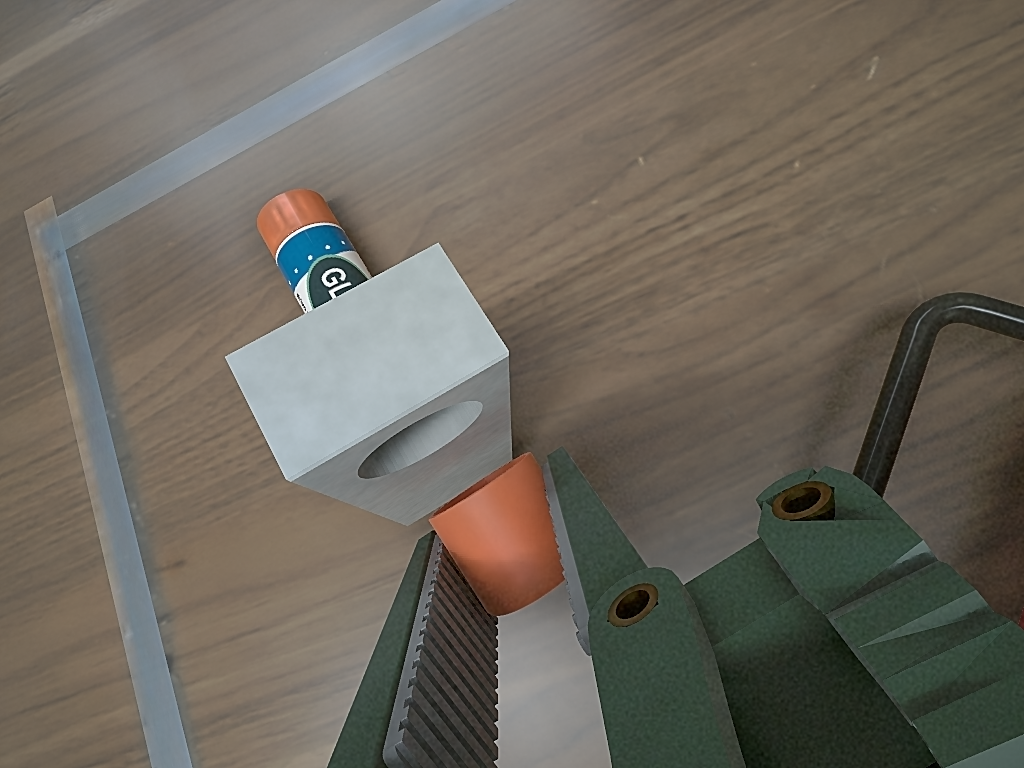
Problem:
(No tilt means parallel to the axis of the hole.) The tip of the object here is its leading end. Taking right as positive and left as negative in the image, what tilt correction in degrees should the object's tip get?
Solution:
2.1°
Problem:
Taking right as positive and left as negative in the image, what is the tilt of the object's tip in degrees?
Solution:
-2.1°
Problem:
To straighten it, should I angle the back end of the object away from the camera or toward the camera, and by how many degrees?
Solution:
Toward the camera, 11.6 degrees
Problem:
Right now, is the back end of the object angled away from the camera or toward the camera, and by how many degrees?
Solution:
Away from the camera, 11.6 degrees
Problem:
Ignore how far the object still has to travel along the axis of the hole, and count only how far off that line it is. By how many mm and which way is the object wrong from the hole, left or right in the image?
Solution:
6 mm right
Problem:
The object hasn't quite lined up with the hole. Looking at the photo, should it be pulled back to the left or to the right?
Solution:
It should be pulled back to the left.
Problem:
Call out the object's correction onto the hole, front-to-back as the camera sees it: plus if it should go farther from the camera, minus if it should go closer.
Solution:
-18 mm
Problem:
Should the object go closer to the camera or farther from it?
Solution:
Closer
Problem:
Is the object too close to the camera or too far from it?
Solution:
Too far
